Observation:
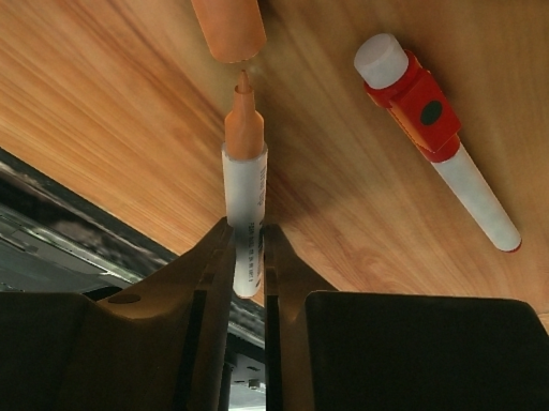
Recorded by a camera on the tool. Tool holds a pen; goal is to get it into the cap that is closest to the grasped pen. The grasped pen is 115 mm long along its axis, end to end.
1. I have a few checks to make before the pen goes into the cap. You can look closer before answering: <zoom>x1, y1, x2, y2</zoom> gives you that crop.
<zoom>160, 0, 350, 190</zoom>
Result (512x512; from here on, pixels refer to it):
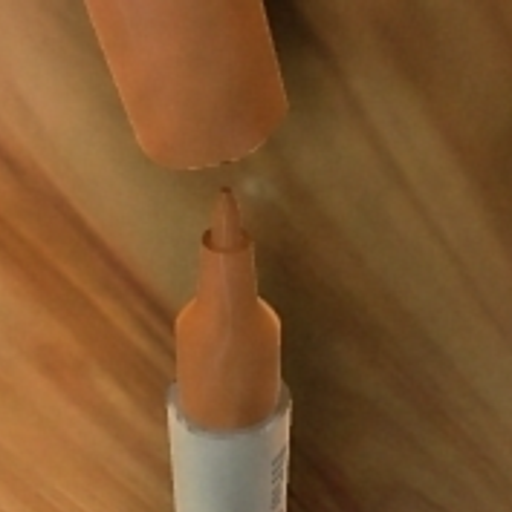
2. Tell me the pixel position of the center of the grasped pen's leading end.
[226, 189]
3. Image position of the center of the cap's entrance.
[213, 125]
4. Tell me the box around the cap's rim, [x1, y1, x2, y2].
[151, 87, 277, 166]
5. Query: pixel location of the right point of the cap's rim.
[277, 104]
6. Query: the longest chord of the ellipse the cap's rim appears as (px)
131 px
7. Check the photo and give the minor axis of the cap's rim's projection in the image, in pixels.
70 px
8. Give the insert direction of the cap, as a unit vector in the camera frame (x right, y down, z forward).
[-0.21, -0.57, -0.79]
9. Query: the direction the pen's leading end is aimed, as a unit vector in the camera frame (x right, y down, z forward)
[0.05, -0.60, -0.79]
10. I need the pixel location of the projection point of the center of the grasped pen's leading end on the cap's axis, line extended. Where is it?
[229, 174]
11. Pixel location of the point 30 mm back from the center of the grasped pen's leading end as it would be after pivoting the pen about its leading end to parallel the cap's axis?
[302, 425]
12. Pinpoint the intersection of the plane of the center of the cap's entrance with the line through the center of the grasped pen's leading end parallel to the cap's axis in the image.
[210, 141]
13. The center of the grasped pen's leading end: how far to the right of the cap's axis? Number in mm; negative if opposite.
-0.6
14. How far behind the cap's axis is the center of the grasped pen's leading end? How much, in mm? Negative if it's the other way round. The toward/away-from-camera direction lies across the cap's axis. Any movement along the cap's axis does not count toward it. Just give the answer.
-2.0
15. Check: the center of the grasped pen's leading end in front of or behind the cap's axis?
in front
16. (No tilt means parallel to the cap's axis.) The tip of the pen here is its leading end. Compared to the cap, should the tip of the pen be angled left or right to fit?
Left.
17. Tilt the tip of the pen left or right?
Left
